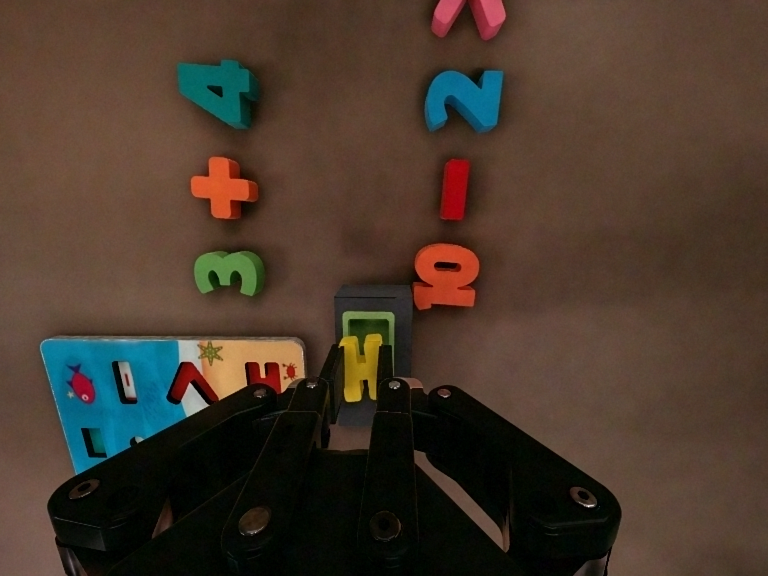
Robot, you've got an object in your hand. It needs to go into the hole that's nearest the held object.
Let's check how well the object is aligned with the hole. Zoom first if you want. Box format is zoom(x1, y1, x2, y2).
zoom(310, 280, 460, 430)
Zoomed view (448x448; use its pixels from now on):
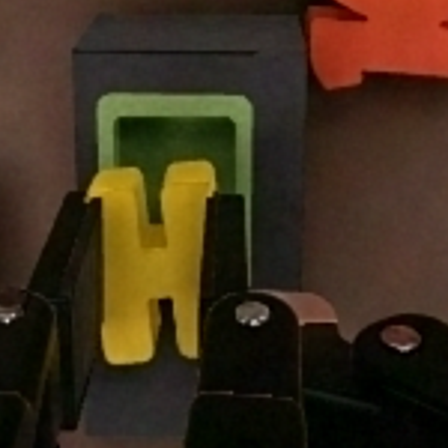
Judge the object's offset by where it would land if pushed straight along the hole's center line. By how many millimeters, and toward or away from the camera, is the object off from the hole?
8.5 mm away from the camera.
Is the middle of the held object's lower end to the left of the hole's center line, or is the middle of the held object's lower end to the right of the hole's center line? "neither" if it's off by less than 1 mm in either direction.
neither
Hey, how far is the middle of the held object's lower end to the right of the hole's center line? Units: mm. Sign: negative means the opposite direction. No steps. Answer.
-0.6
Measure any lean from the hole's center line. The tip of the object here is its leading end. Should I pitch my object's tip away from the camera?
No.
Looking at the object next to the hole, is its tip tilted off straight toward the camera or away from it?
Its tip is tilted off away from the camera.
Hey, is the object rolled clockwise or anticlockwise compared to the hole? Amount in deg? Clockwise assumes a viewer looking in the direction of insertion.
anticlockwise, 6°
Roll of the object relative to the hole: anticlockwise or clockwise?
anticlockwise
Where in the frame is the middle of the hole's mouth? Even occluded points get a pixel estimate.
(175, 198)
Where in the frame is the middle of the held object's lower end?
(163, 246)
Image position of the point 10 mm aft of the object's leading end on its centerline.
(158, 268)
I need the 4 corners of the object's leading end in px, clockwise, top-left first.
(94, 170), (212, 158), (231, 322), (115, 332)
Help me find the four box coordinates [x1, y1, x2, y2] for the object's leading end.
[94, 158, 231, 332]
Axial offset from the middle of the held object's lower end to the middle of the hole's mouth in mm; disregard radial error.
3.6 mm
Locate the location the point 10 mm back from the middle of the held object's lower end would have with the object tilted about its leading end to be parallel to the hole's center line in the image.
(158, 273)
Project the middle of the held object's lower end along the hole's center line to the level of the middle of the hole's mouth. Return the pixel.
(164, 237)
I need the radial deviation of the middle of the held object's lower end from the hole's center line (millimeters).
8.5 mm
